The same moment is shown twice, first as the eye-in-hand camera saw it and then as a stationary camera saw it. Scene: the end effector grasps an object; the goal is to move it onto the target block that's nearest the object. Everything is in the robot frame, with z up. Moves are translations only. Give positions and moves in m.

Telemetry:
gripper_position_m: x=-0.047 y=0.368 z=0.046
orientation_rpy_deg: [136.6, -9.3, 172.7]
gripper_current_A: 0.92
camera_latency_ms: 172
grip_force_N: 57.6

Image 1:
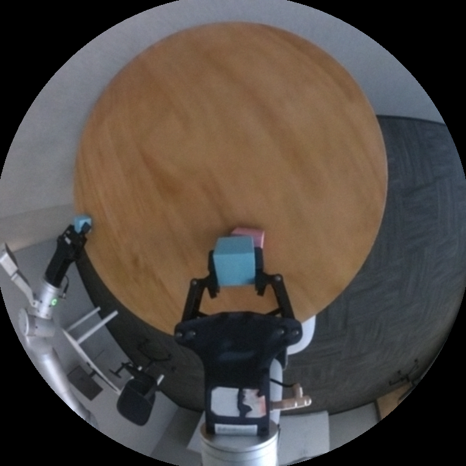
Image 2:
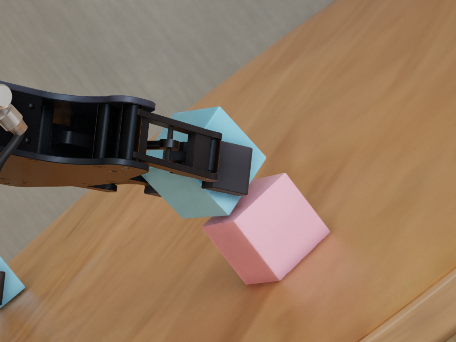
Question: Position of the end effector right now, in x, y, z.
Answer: x=-0.047 y=0.368 z=0.046

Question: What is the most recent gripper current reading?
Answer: 0.92 A

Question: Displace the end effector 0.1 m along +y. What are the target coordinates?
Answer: x=-0.047 y=0.468 z=0.046
